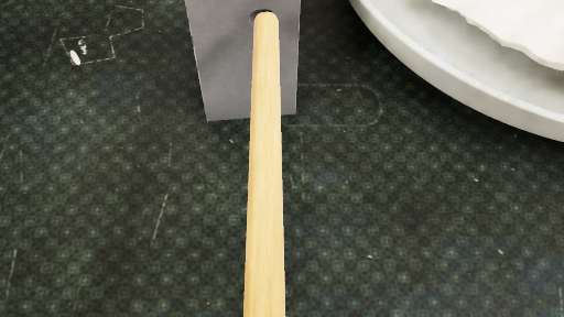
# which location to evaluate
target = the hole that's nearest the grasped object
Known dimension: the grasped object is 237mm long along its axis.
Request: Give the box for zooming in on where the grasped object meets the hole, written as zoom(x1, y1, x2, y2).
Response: zoom(200, 0, 350, 150)
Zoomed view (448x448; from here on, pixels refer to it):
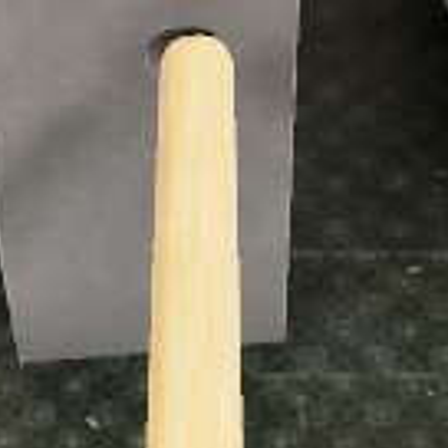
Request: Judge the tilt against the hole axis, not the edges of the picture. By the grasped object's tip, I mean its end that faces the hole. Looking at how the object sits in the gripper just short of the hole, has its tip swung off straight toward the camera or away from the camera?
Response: Its tip has swung 9° away from the camera.
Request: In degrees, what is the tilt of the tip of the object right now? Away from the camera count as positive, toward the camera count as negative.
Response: +9°
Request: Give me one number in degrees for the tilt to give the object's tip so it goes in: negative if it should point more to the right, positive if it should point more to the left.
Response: +5°
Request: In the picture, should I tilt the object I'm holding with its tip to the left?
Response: Yes
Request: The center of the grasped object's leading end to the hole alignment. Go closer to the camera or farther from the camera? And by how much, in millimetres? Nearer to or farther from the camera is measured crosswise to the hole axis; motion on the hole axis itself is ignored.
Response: Farther, 4 mm
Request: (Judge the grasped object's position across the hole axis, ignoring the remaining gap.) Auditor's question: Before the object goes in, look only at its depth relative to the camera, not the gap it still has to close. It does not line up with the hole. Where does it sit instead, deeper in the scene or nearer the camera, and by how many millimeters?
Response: Nearer the camera, 4 mm
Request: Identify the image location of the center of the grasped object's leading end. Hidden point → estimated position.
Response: x=197, y=58
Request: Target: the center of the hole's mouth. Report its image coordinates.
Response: x=184, y=57
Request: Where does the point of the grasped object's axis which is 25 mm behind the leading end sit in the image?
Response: x=195, y=295
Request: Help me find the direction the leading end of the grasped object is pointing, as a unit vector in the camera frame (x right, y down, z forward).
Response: [-0.01, -0.77, 0.64]
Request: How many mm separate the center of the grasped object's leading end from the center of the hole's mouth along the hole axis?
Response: 5 mm
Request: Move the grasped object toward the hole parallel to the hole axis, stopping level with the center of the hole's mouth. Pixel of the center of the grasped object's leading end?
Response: x=191, y=14
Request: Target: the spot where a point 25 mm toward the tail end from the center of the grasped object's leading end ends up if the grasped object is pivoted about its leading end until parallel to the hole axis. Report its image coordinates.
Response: x=231, y=329
